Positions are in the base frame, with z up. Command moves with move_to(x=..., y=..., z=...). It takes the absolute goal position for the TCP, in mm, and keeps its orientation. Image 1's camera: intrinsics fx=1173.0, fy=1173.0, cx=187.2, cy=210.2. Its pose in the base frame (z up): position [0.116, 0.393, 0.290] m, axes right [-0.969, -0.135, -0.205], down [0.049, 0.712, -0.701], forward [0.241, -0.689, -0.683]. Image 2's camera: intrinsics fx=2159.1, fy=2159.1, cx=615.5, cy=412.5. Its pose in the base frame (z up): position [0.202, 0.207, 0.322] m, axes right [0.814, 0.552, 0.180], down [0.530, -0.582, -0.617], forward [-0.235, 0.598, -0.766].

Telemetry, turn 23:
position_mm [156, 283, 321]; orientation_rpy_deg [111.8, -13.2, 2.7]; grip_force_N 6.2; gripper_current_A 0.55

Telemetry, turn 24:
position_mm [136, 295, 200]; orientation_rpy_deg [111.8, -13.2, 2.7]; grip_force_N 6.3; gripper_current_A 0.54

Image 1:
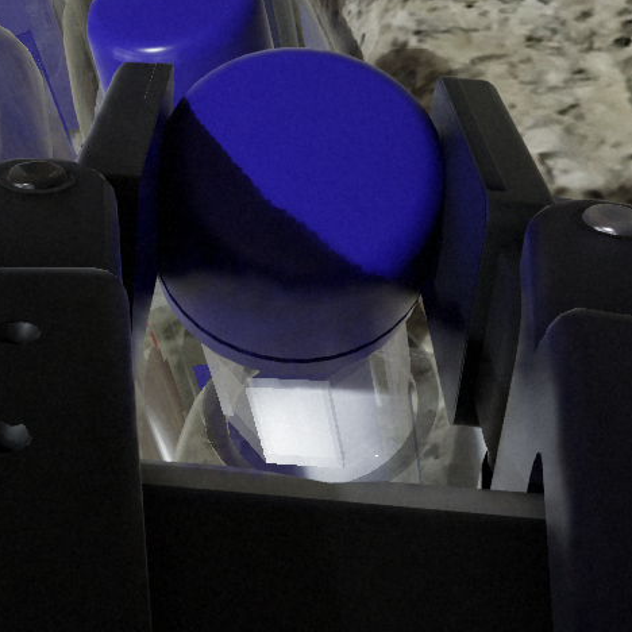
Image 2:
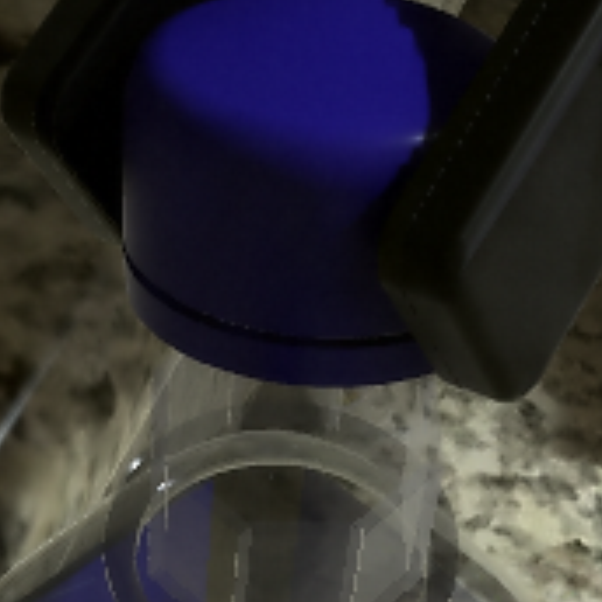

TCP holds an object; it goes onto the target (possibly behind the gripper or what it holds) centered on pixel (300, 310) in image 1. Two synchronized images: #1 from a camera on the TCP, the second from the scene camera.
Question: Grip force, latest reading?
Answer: 6.3 N

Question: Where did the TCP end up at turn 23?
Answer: [156, 283, 321]

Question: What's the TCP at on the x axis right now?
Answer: 136

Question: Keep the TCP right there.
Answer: move_to(x=136, y=295, z=200)

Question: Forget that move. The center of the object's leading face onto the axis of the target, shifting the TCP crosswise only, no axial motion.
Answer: move_to(x=137, y=292, z=200)
